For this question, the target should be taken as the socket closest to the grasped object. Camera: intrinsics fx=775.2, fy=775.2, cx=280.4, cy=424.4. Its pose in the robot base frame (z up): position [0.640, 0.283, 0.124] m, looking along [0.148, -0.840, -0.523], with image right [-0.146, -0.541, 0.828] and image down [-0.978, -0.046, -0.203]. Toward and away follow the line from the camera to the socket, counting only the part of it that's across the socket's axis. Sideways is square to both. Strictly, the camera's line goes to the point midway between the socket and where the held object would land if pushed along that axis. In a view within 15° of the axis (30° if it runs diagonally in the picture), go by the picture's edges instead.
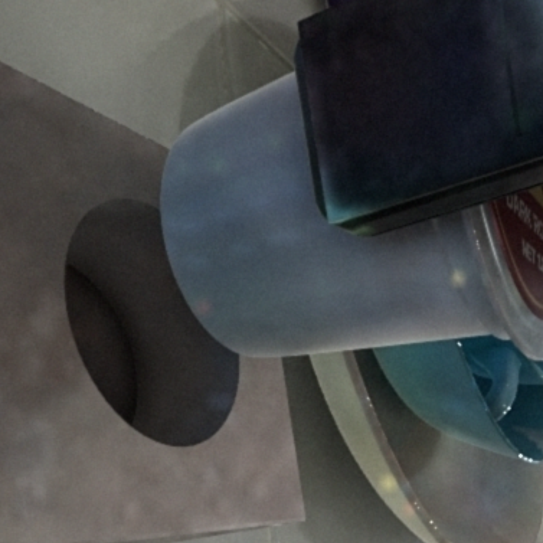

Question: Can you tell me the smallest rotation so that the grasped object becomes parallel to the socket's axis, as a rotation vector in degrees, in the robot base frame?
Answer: [0, 6, 0]
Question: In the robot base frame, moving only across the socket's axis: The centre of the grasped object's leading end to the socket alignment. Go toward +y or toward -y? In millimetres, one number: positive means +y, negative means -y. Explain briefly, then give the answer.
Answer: Move toward the bottom of the picture ≈ 7.7 mm, along [-0.91, -0.40, 0.00]
Move further from the camera ≈ -6.7 mm, along [0.40, -0.91, 0.00]
y: 7.7 × -0.4 + -6.7 × -0.91 = 3.0 mm
Answer: +3.0
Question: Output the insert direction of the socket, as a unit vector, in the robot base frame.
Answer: [0.00, 0.00, -1.00]
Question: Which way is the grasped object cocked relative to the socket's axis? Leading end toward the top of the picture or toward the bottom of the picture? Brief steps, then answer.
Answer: Leading end at (235, 242)
10 mm back along its center line: (287, 227)
If it were straight, that would be at (287, 221)
The difference has a component of 6.3 px toward the bottom of the picture
At about 6.76 px/mm, that's 6.3 / 6.76 = 0.9 mm
Its back end leans asin(0.9 / 10) = 5° that way, so its leading end points toward the top of the picture
Answer: up
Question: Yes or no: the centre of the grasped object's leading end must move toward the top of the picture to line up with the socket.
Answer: no
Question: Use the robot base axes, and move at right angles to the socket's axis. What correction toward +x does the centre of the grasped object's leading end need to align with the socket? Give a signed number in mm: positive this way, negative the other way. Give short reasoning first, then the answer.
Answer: Move toward the bottom of the picture ≈ 7.7 mm, along [-0.91, -0.40, 0.00]
Move further from the camera ≈ -6.7 mm, along [0.40, -0.91, 0.00]
x: 7.7 × -0.91 + -6.7 × 0.4 = -9.7 mm
Answer: -9.7
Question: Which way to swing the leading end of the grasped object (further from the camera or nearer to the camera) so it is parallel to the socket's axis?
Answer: nearer
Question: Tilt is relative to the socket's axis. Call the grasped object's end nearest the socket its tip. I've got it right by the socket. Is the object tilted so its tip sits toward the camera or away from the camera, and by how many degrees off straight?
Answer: Tip away from the camera, 3°
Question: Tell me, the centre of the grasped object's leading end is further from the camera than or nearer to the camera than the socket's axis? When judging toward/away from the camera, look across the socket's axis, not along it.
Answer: further
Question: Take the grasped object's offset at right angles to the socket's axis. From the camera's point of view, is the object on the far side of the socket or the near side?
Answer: The far side
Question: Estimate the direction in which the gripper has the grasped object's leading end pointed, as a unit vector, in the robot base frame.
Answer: [0.11, -0.01, -0.99]
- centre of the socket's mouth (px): (163, 322)
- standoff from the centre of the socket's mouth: 14.1 mm
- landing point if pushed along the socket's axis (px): (168, 269)
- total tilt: 6°
